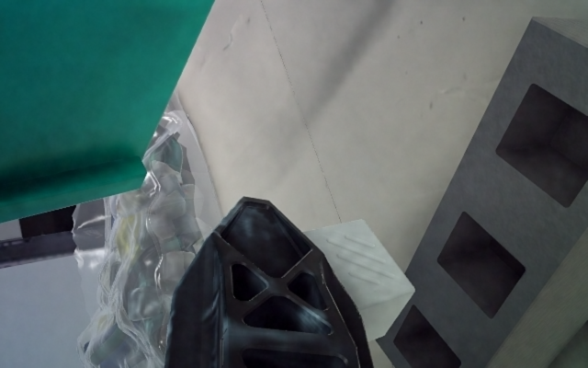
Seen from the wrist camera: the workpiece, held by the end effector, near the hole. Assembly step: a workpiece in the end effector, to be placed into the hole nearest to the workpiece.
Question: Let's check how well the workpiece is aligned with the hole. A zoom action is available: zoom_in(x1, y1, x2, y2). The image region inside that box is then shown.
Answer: zoom_in(270, 40, 550, 320)
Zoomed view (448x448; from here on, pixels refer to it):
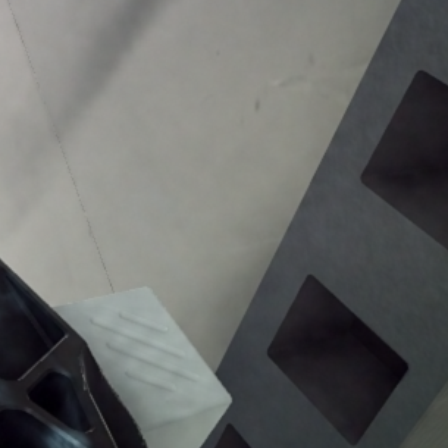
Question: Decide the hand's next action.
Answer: Roll the workpiece 6° counterclockwise, as seen from its rear end. Shift the workpiece 3.8 mm down in the image and 3.4 mm away from the camera. Then slide it straight in.
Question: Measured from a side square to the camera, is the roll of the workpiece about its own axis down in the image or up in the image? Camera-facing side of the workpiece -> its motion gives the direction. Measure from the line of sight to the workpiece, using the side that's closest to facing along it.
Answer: up
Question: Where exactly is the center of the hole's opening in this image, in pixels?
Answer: (331, 359)
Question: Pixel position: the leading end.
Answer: (166, 378)
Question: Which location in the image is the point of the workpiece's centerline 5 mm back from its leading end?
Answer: (137, 387)
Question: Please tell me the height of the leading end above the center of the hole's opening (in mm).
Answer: 33.9 mm
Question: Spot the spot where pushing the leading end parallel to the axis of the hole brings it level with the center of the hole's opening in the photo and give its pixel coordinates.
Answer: (338, 330)
